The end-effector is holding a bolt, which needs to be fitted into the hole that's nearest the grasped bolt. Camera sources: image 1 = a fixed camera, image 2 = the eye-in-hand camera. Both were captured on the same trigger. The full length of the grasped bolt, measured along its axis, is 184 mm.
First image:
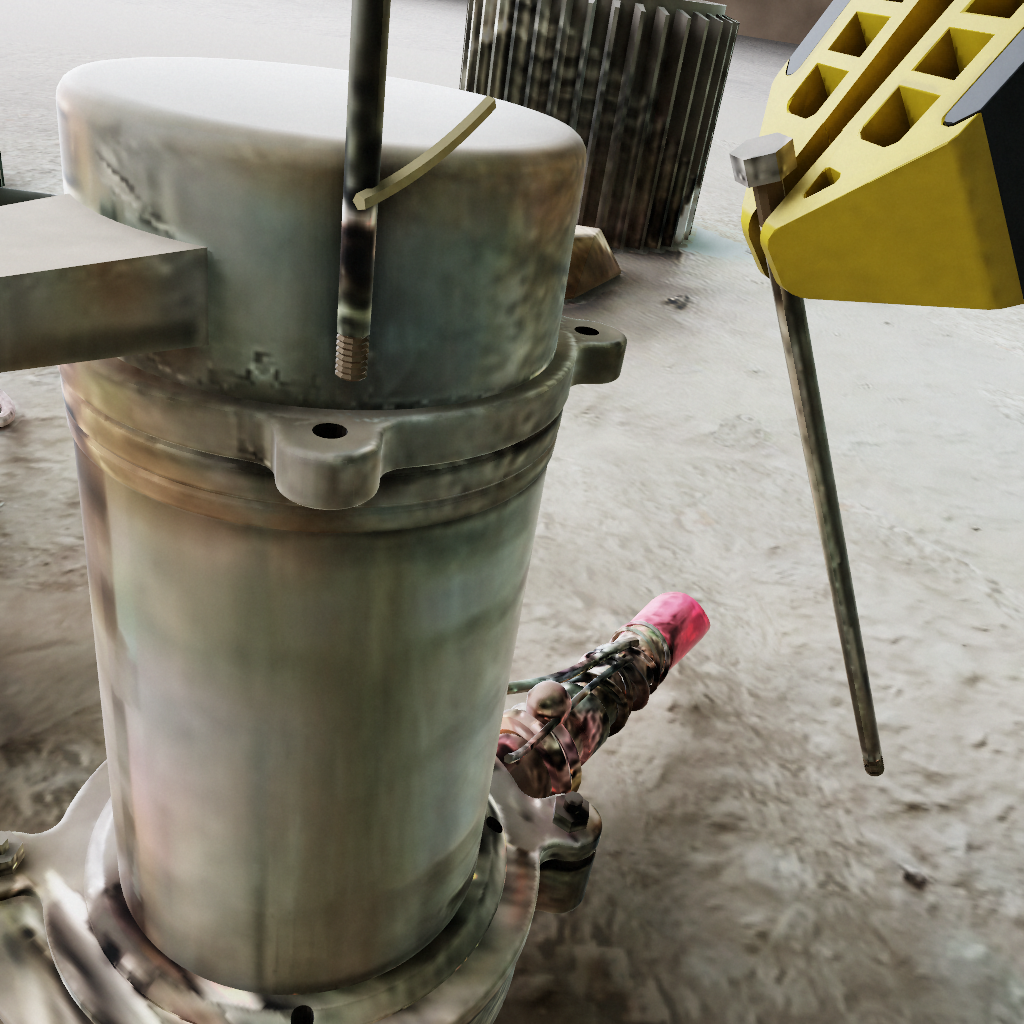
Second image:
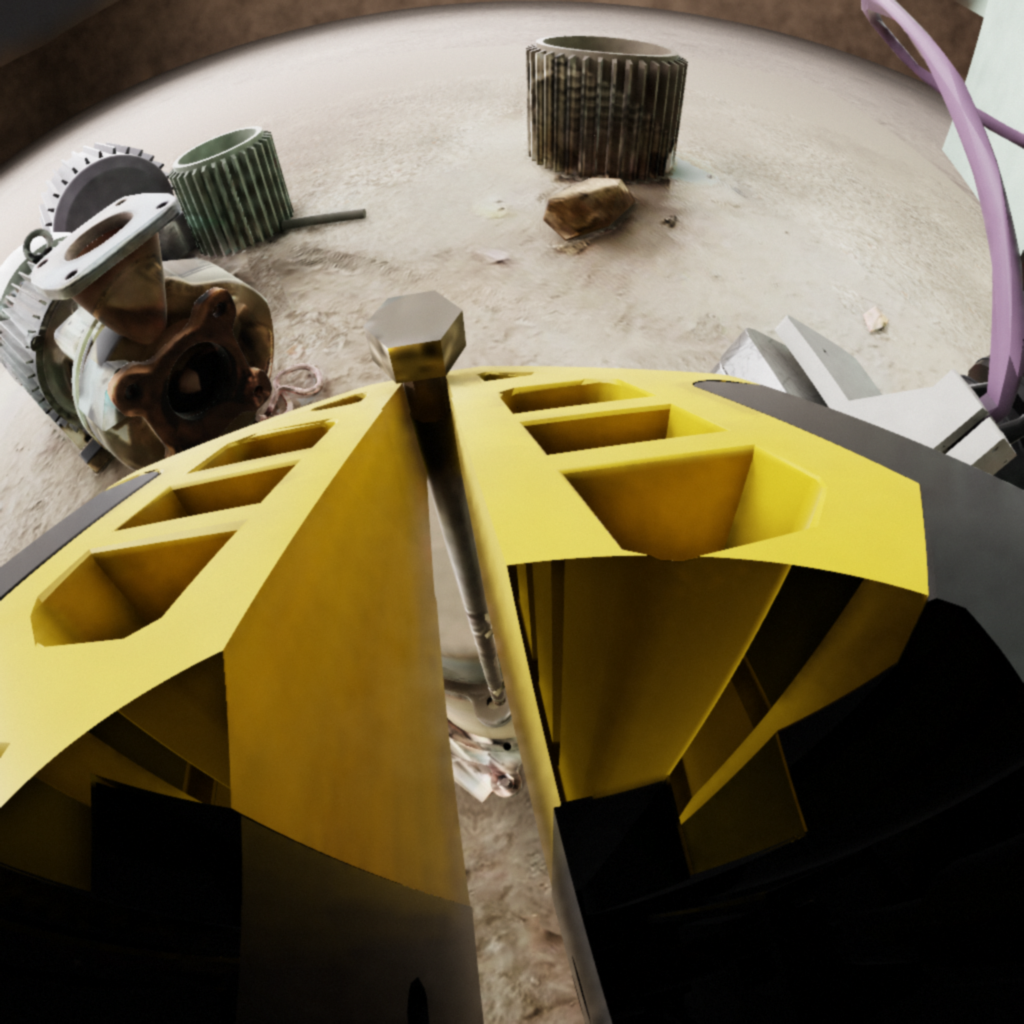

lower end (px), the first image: [351, 376]
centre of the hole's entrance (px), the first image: [329, 430]
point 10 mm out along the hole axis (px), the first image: [332, 376]
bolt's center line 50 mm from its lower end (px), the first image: [369, 35]
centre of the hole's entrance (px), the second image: [493, 702]
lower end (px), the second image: [499, 700]
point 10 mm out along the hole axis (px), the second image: [491, 698]
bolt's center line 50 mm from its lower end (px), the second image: [491, 668]
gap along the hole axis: 10.8 mm
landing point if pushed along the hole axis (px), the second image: [500, 704]
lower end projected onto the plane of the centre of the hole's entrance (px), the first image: [347, 435]

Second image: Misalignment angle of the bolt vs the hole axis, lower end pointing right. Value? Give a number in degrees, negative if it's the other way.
0

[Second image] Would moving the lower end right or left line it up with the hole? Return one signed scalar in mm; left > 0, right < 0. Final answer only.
+3.1

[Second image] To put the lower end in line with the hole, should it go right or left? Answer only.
left

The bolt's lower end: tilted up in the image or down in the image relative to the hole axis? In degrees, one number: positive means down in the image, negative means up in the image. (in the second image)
+1

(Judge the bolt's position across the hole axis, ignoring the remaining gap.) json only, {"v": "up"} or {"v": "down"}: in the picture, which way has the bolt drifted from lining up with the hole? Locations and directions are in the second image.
{"v": "down"}

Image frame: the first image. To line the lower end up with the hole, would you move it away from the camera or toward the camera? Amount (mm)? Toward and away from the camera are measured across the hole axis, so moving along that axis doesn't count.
away, 1.2 mm

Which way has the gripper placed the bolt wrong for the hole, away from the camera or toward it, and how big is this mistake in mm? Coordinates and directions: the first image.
Toward the camera, 1.2 mm.
